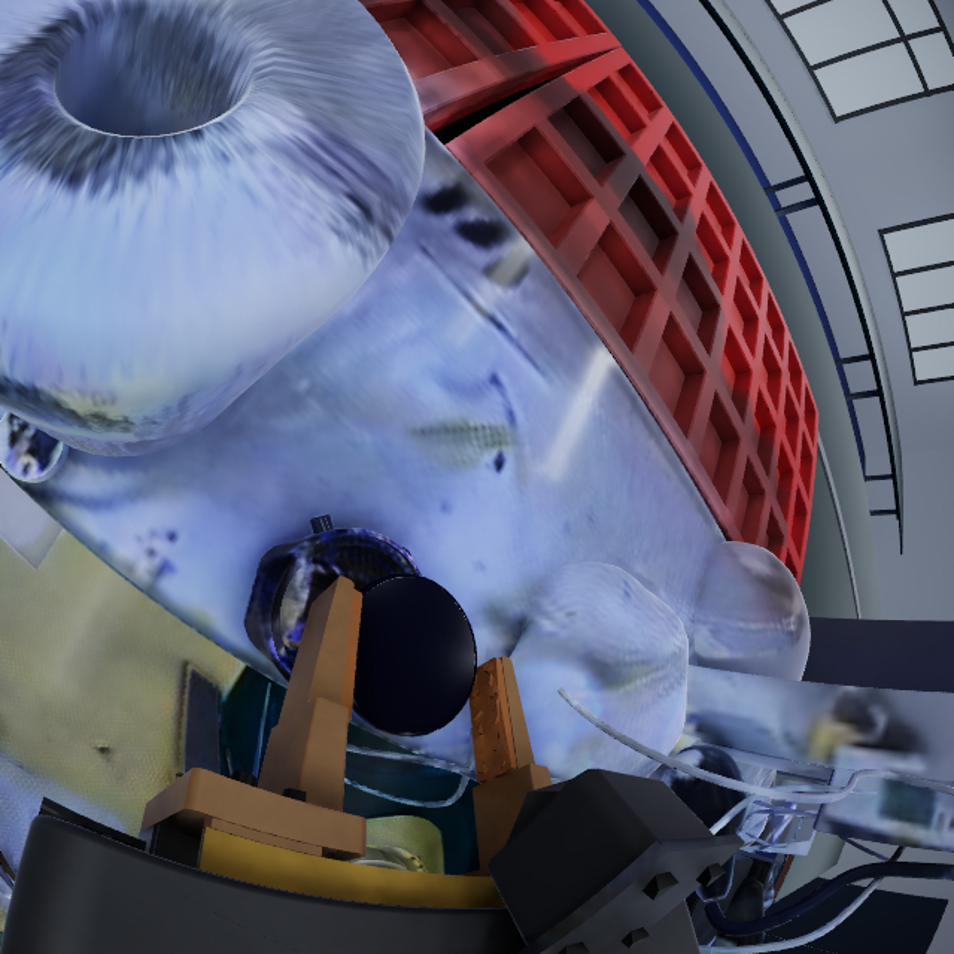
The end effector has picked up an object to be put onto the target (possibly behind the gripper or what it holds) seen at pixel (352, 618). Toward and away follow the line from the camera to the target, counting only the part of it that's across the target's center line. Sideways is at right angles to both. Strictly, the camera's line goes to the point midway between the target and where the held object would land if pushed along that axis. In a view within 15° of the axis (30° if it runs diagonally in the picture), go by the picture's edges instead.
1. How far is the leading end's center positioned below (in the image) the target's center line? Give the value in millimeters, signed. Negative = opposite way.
3
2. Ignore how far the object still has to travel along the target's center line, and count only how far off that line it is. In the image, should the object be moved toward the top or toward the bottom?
Top
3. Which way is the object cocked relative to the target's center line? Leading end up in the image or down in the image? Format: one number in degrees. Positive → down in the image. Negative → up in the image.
16
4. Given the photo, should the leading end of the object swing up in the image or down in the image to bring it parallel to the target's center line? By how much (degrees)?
16° up
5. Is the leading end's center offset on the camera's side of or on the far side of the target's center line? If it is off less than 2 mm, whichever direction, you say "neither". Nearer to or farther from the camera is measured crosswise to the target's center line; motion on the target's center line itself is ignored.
far side
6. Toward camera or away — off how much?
16 mm away from the camera.
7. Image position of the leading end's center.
(408, 654)
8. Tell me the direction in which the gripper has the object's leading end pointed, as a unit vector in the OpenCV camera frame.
[-0.65, 0.33, 0.68]
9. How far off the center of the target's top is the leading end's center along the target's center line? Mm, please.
8 mm
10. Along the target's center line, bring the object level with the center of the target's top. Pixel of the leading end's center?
(394, 648)
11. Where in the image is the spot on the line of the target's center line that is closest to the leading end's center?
(364, 624)
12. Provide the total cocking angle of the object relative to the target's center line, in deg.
17
